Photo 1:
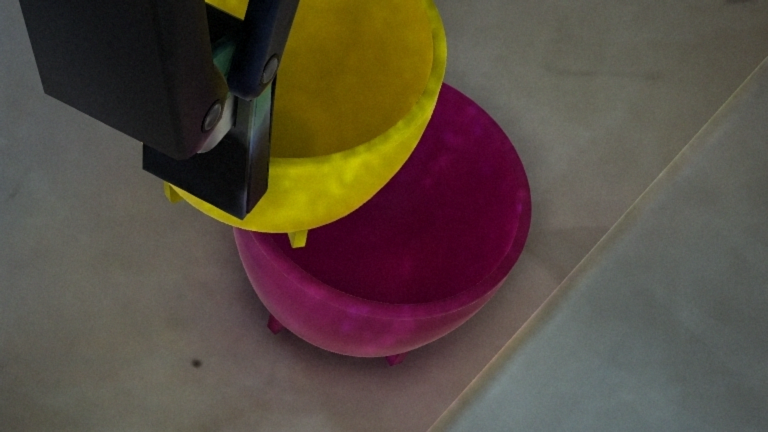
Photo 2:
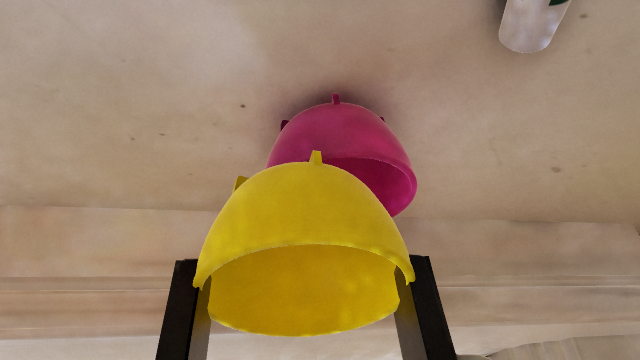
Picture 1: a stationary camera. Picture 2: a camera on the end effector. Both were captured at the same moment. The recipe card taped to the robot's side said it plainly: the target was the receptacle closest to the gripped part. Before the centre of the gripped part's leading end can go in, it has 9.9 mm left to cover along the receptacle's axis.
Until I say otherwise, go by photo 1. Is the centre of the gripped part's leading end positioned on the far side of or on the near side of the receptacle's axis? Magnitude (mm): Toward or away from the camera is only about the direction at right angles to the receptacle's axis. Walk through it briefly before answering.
Photo 1: leading end at (270, 155), receptacle at (385, 183)
Photo 2: leading end at (301, 197), receptacle at (339, 200)
Let g be the gap along the axis, d the offset away from photo 1's camera, and s the offset to the right in photo 1
s ≈ -22.6 mm
In photo 1 it looks -3.0 mm out along the axis: 0.59 g + 0.8 d + 0.03 s = -3.0
In photo 2 it looks -2.2 mm out along the axis: 0.87 g - 0.04 d + 0.5 s = -2.2
Solving: g = 10.0 mm, d = -10.3 mm
Final answer: Near side, 10.3 mm
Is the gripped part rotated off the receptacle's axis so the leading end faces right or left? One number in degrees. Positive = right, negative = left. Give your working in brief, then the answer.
Leading end at (270, 155)
20 mm back along its center line: (277, 88)
If it were straight, that would be at (290, 93)
The difference has a component of 14.3 px left
At about 5.49 px/mm, that's 14.3 / 5.49 = 2.6 mm
Its rear end leans asin(2.6 / 20) = 7° that way, so its leading end points right
Final answer: 7
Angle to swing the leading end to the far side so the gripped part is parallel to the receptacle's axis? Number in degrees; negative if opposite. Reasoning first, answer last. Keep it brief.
If it were straight, the gripped part would be seen about 36° from end-on
It's seen about 38° from end-on
Its rear end leans 38 - 36 = 2° to the far side, so its leading end points to the near side
Final answer: 2
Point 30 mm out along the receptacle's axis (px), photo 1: (421, 93)
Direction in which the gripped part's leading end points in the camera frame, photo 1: [-0.10, 0.59, 0.80]
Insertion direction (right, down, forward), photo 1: [-0.22, 0.54, 0.81]
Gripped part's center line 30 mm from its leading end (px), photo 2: (305, 283)
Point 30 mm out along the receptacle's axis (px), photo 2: (348, 276)
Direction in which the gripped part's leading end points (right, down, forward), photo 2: [-0.06, -0.76, 0.65]
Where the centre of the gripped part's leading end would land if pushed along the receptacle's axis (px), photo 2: (300, 172)
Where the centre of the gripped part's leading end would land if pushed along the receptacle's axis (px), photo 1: (260, 184)
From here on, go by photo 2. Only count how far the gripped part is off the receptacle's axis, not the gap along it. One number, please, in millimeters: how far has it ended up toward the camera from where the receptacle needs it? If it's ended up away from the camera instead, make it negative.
+21.0 mm
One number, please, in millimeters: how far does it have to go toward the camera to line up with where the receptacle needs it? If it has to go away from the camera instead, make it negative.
-21.0 mm
